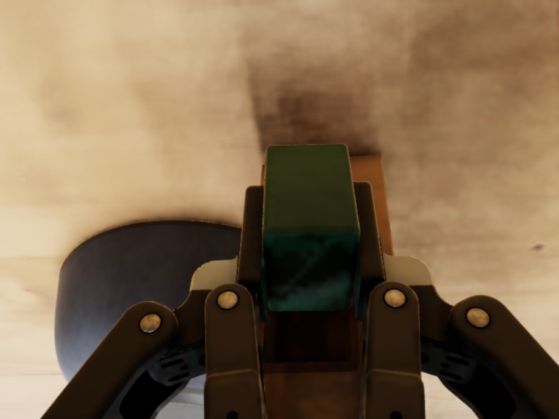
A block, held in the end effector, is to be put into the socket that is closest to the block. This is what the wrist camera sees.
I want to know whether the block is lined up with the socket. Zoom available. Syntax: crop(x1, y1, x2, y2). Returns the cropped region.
crop(160, 150, 420, 410)
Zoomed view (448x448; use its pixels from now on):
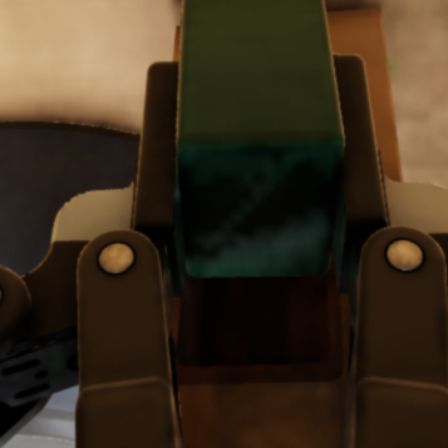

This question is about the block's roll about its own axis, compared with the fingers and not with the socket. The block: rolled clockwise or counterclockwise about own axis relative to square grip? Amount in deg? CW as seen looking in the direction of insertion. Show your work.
Across its leading end, its midline runs from [189, 197] to [320, 195]
Square in the fingers, that would run from [189, 196] to [320, 196]
So it's rolled about 1° counterclockwise
So: counterclockwise, 1 deg

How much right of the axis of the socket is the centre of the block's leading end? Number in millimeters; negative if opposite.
3.2

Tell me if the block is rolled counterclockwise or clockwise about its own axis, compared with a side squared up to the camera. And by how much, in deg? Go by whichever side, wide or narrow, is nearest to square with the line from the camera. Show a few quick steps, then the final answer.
Across its leading end, its midline runs from [189, 197] to [320, 195]
Square to the camera, that would run from [189, 194] to [320, 197]
So it's rolled about 2° counterclockwise
So: counterclockwise, 2 deg

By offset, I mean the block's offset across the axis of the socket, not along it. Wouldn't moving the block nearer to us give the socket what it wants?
Yes

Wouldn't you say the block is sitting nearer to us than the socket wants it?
No

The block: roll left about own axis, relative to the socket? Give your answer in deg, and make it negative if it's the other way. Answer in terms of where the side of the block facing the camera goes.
-3

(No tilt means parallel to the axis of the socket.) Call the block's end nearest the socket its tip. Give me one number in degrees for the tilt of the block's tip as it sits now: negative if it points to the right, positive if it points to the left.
+8°

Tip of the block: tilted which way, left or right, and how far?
8° to the left

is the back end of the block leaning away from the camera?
yes

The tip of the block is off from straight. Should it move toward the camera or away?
away

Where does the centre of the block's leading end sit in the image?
[254, 196]

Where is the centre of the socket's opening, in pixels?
[253, 264]

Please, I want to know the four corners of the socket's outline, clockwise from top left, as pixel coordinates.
[189, 183], [321, 174], [330, 362], [175, 367]

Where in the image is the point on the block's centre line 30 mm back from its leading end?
[256, 83]

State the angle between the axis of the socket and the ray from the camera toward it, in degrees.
32 deg

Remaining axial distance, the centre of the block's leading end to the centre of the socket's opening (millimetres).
5.5 mm

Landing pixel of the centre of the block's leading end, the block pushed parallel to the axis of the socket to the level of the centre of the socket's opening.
[258, 212]

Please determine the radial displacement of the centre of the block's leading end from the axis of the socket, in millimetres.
11.9 mm
